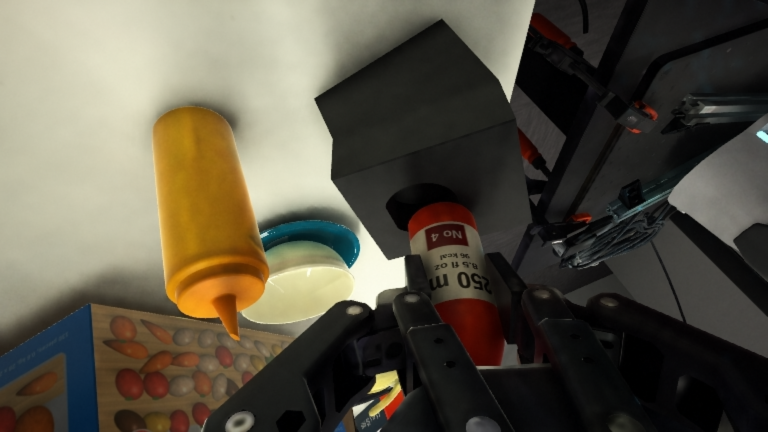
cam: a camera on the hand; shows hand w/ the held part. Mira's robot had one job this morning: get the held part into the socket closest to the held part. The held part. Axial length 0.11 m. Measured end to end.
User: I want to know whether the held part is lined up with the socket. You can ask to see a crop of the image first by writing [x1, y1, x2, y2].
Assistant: [320, 100, 620, 400]
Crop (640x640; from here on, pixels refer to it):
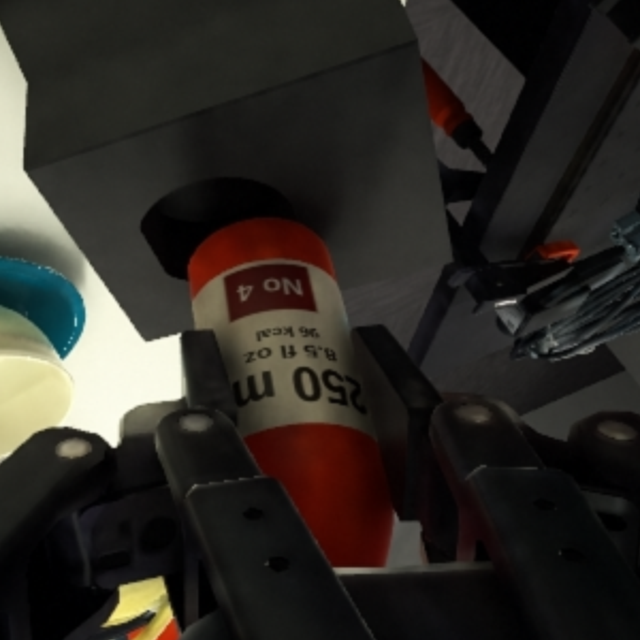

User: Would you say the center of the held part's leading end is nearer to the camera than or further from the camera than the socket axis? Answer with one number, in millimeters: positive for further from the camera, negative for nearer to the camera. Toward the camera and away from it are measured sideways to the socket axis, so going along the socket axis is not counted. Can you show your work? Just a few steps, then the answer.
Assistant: Leading end at [255, 261], socket at [216, 233]
Gap along the axis ≈ 3.1 mm
Pushed straight in, it lands at [253, 250]
Its miss has a component of 23.0 px further from the camera
Scale that way ≈ 2.78 px/mm
Offset = 23.0 / 2.78 = 8.3 mm
Answer: 8.3

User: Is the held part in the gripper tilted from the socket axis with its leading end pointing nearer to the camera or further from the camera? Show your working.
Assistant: If it were straight, the held part would be seen about 52° from end-on
It's seen about 48° from end-on
Its back end leans 52 - 48 = 4° nearer to the camera, so its leading end points further from the camera
Answer: Further

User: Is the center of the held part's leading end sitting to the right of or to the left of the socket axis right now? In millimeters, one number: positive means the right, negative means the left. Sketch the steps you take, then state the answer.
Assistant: Leading end at [255, 261], socket at [216, 233]
Gap along the axis ≈ 3.1 mm
Pushed straight in, it lands at [253, 250]
Its miss has a component of 33.5 px to the right
Scale that way ≈ 4.38 px/mm
Offset = 33.5 / 4.38 = 7.6 mm
Answer: 7.6

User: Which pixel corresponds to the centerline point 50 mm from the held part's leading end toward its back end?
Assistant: [293, 454]
